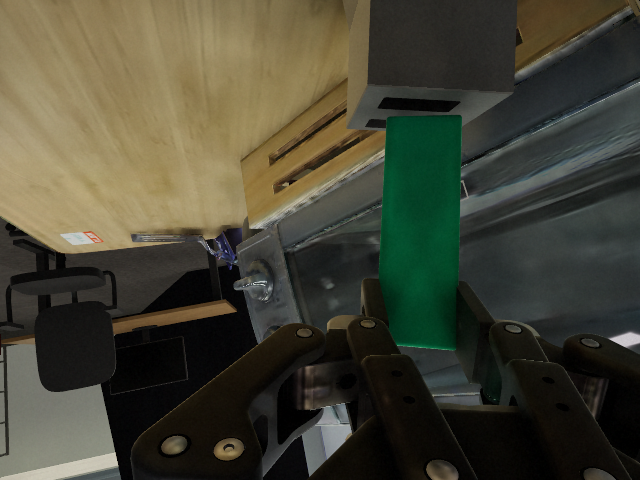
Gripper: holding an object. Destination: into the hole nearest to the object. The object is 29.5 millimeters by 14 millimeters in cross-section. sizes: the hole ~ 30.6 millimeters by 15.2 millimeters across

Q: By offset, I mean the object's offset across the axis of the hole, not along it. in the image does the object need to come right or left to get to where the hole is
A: left
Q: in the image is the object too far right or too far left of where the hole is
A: too far right
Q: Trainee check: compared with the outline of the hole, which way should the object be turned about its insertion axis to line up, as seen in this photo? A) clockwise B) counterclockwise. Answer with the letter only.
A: A
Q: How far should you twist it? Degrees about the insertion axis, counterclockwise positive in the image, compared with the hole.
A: -16
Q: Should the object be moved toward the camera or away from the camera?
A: toward the camera
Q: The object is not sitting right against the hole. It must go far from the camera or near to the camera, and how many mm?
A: Near to the camera, by 4 mm.
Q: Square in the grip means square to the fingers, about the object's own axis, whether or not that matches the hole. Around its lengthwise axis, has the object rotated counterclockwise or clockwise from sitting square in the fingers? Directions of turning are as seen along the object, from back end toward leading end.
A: counterclockwise
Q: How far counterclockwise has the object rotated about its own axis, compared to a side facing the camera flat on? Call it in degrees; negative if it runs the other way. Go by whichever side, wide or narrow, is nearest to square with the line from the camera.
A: 0
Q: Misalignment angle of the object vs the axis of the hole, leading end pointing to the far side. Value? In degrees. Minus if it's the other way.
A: 10
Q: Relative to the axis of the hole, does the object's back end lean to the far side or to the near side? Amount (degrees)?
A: 10° to the near side
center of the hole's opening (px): [417, 105]
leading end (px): [423, 122]
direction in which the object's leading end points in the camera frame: [0.07, -0.98, 0.16]
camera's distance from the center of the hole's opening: 18.8 cm
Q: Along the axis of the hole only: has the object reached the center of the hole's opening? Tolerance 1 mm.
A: no
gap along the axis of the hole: 6 mm
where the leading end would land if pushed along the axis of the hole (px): [423, 108]
